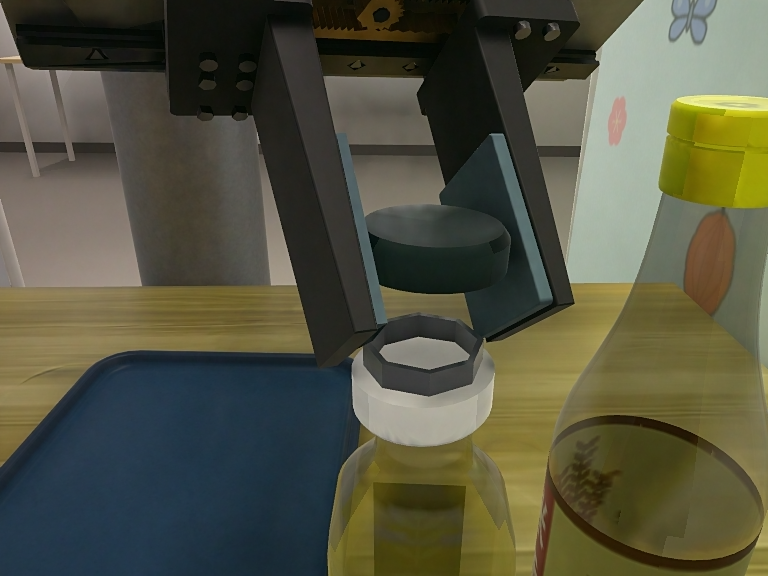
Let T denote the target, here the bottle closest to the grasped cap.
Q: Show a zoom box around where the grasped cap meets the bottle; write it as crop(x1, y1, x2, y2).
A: crop(330, 160, 610, 440)
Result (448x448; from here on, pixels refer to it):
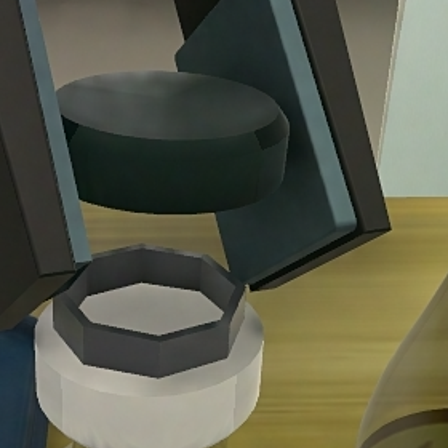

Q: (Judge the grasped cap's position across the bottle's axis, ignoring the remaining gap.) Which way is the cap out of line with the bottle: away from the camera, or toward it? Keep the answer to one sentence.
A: It is out of line toward the camera.

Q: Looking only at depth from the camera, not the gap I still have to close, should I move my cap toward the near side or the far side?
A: Toward the far side.

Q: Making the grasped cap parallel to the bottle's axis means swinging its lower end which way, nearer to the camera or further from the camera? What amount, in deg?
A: 1° further

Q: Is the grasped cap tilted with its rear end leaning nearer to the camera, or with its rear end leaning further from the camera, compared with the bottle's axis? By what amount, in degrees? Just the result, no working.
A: 1° further
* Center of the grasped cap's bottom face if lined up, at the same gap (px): [153, 162]
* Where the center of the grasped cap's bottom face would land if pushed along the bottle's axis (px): [154, 294]
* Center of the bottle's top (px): [149, 288]

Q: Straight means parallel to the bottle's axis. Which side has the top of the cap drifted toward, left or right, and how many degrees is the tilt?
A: Right, 3°

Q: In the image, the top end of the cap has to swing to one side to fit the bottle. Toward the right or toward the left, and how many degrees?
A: Toward the left, 3°
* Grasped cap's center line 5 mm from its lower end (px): [162, 131]
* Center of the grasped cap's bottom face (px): [159, 167]
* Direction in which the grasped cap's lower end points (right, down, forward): [-0.06, 0.91, 0.41]
